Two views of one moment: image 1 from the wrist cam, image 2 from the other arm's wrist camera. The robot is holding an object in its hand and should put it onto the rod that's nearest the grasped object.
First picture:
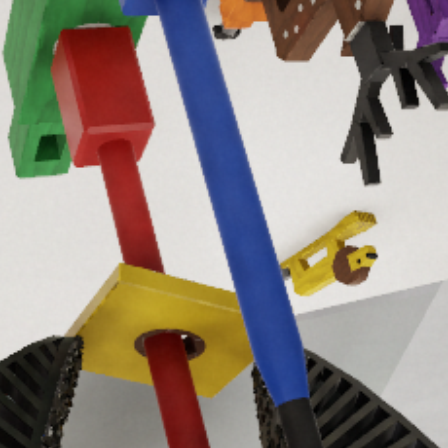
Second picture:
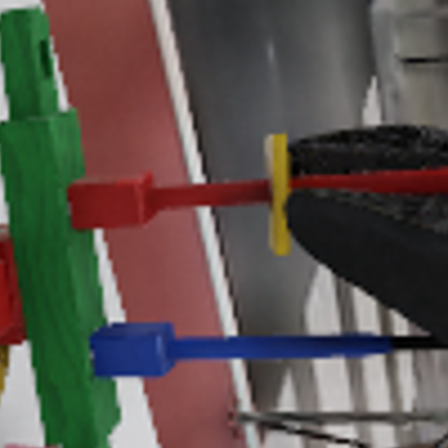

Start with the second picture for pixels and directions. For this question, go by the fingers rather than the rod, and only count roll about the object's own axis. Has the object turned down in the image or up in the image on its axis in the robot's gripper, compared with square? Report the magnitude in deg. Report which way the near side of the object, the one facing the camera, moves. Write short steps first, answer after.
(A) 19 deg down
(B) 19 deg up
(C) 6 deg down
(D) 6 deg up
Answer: Across its leading end, its midline runs from (269, 135) to (272, 251)
Square in the fingers, that would run from (270, 138) to (271, 246)
So it's rolled about 19° up in the image
Final answer: B
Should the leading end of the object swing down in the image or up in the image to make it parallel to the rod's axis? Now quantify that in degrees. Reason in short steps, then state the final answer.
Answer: Leading end at (270, 193)
10 mm back along its center line: (311, 192)
If it were straight, that would be at (310, 190)
The difference has a component of 1.4 px down in the image
At about 4.14 px/mm, that's 1.4 / 4.14 = 0.3 mm
Its back end leans asin(0.3 / 10) = 2° that way, so its leading end points up in the image
Final answer: Down, 2 deg
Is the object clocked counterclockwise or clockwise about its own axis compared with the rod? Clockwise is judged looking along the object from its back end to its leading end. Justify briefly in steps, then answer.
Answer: Across its leading end, its midline runs from (269, 135) to (272, 251)
Matched to the rod, that would run from (269, 136) to (271, 249)
So it's rolled about 11° clockwise
Final answer: Clockwise
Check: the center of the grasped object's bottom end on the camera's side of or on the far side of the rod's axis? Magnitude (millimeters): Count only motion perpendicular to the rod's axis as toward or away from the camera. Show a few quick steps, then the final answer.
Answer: The second picture: leading end at (270, 193), rod at (149, 199)
The first picture: leading end at (170, 326), rod at (114, 148)
Let g be the gap along the axis, d the offset away from the second picture's camera, and s the offset downward in the second picture
s ≈ 0.4 mm
In the second picture it looks 29.4 mm out along the axis: 0.94 g + 0.34 d = 29.4
In the first picture it looks 1.6 mm across the axis (right is positive): -0.86 d + 0.5 s = 1.6
Solving: g = 31.9 mm, d = -1.6 mm
Final answer: Camera's side, 1.6 mm
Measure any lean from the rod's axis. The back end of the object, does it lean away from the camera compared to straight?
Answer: Yes
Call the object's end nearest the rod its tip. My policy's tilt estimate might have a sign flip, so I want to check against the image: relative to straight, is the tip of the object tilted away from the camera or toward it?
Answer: The tip is tilted toward the camera.
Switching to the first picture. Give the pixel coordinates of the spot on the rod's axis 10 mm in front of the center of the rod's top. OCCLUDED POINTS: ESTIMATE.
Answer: (128, 202)
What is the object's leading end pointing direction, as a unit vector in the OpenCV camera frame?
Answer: [0.02, -0.88, 0.48]
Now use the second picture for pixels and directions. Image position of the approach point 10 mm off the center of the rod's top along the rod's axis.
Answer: (186, 196)
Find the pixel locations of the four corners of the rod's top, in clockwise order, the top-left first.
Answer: (138, 180), (153, 170), (160, 216), (144, 228)
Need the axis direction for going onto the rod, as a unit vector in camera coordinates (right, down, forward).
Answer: [-0.94, 0.05, 0.34]
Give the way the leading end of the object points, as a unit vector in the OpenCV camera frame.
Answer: [-1.00, 0.03, 0.04]
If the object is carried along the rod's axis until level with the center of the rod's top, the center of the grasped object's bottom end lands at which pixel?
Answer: (147, 200)
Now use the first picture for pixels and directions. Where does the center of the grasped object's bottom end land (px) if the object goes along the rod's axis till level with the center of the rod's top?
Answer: (124, 147)
